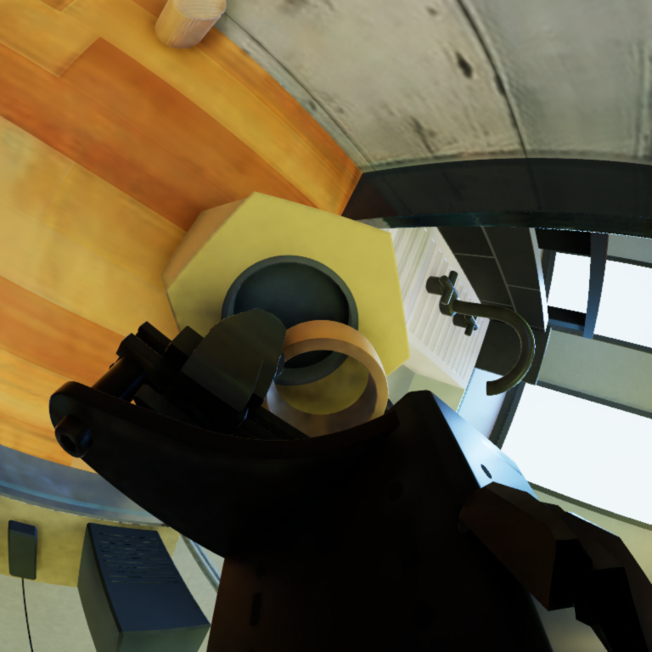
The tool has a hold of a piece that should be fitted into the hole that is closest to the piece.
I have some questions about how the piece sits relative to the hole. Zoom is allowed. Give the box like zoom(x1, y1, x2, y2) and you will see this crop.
zoom(100, 230, 450, 580)
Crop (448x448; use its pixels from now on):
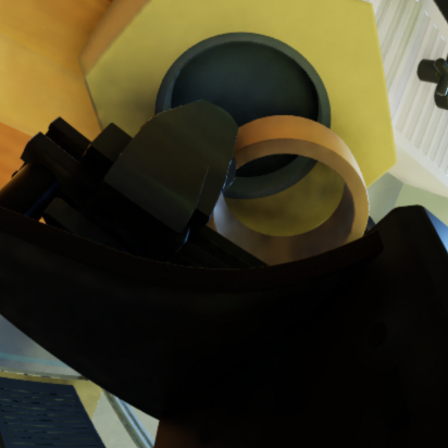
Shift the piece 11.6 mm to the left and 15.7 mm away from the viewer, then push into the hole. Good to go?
Not yet. That move goes the wrong way. Move the piece 11.6 mm to the left and 15.7 mm toward the viewer. Then push it straight in.
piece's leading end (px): (282, 186)
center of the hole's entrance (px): (241, 121)
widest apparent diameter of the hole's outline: 159 px
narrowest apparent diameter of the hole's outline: 150 px
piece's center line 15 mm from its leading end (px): (283, 217)
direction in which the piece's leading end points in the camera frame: [-0.03, -0.35, 0.94]
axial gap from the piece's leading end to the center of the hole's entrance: 4.9 mm
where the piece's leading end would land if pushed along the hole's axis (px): (282, 177)
